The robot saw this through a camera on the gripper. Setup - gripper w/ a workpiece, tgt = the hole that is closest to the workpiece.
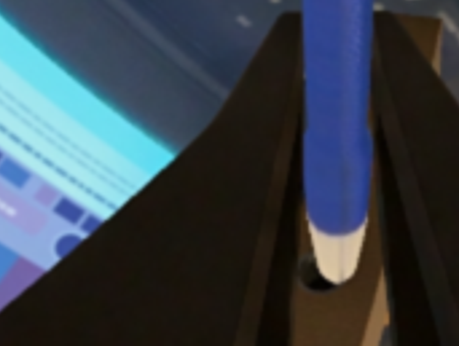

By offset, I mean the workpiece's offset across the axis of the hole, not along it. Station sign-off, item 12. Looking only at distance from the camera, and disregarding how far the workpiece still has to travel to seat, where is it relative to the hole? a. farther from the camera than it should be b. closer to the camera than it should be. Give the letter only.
b
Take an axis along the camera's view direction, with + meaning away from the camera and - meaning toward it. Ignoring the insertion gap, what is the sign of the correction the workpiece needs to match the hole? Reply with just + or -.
+
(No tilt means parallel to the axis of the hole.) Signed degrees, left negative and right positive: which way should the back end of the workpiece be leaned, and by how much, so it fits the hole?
-4°
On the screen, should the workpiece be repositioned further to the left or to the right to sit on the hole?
It should be repositioned further to the left.
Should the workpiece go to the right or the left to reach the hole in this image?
The left
